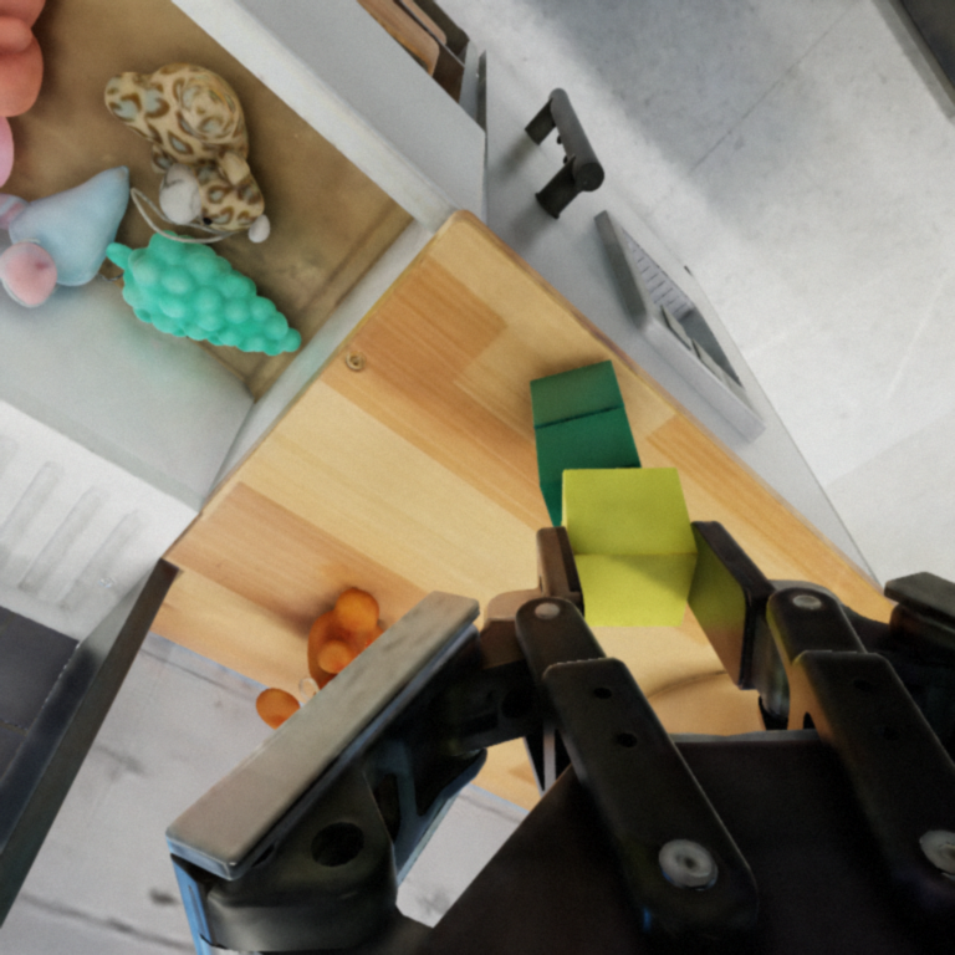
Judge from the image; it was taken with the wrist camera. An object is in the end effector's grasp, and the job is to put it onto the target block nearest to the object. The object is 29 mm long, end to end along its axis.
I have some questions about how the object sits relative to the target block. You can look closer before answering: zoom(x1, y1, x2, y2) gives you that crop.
zoom(400, 340, 760, 700)
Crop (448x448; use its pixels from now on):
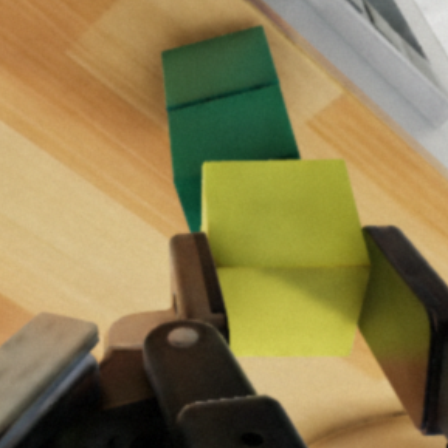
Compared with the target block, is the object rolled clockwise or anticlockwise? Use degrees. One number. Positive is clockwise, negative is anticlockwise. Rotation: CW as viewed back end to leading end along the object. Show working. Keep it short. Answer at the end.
Across its leading end, its midline runs from (201, 208) to (336, 206)
Matched to the target block, that would run from (203, 219) to (336, 194)
So it's rolled about 14° clockwise
Answer: +14
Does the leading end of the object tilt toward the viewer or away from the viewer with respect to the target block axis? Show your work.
If it were straight, the object would be seen about 42° from end-on
It's seen about 46° from end-on
Its back end leans 46 - 42 = 4° away from the viewer, so its leading end points toward the viewer
Answer: toward
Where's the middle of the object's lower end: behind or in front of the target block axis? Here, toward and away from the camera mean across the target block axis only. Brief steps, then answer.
Leading end at (268, 207), target block at (248, 214)
Gap along the axis ≈ 9.4 mm
Pushed straight on, it lands at (262, 180)
Its miss has a component of 30.7 px toward the viewer
Scale that way ≈ 3.26 px/mm
Offset = 30.7 / 3.26 = 9.4 mm
Answer: in front
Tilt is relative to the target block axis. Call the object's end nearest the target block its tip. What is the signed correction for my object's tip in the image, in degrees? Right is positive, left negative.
-3°
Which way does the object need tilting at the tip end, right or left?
Left
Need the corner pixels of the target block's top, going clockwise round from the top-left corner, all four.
(172, 182), (300, 152), (320, 244), (202, 269)
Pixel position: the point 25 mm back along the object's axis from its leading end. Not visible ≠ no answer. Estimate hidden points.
(281, 297)
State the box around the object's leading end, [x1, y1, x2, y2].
[200, 157, 345, 251]
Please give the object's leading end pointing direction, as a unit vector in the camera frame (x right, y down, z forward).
[0.04, -0.69, 0.73]
